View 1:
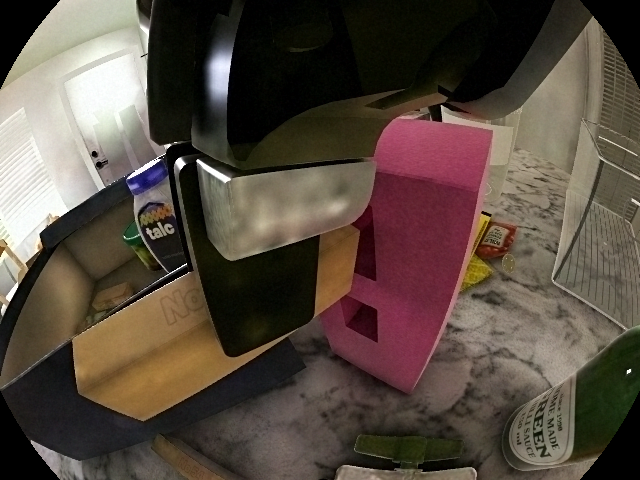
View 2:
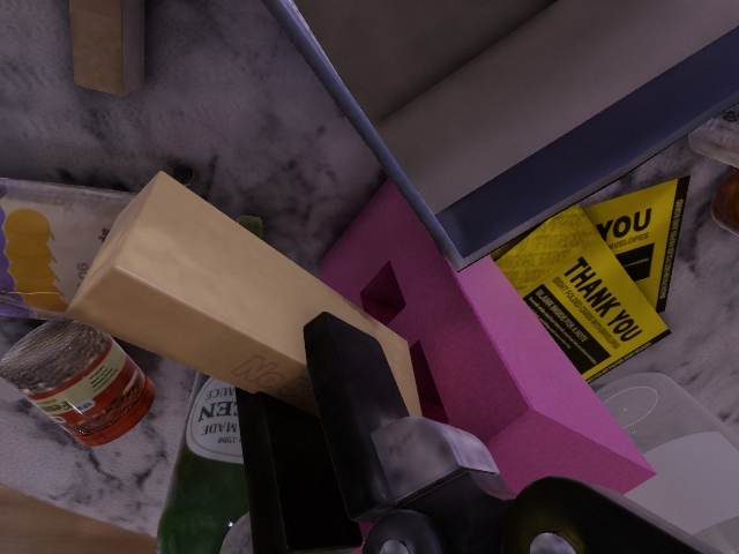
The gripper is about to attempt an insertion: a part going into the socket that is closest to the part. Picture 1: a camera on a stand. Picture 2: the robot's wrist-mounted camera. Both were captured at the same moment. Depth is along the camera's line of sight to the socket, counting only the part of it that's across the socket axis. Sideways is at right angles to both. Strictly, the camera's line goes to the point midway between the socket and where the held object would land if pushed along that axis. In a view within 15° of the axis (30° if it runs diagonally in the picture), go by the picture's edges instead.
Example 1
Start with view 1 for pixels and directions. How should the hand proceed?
Swing the part's tail end 12° right, pivoting on its leading end. Turn it 10° counterclockwise, as seen from its tail end. Then push it straight in.

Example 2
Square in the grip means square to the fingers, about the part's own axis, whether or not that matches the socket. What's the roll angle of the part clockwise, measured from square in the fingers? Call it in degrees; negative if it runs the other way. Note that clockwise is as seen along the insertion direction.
+9
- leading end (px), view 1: (338, 250)
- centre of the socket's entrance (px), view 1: (348, 239)
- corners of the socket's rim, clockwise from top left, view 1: (316, 192), (372, 205), (376, 281), (331, 263)
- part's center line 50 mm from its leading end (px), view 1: (182, 343)
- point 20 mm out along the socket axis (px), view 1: (306, 282)
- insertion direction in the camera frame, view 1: [0.62, -0.58, 0.53]
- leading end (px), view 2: (393, 390)
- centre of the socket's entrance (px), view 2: (409, 397)
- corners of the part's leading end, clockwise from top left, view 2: (368, 362), (408, 340), (425, 425), (378, 446)
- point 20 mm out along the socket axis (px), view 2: (352, 372)
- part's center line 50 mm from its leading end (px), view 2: (243, 306)
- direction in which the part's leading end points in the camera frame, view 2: [0.64, 0.50, 0.59]
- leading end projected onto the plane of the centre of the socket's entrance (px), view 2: (409, 397)
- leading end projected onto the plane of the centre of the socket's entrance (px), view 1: (348, 239)
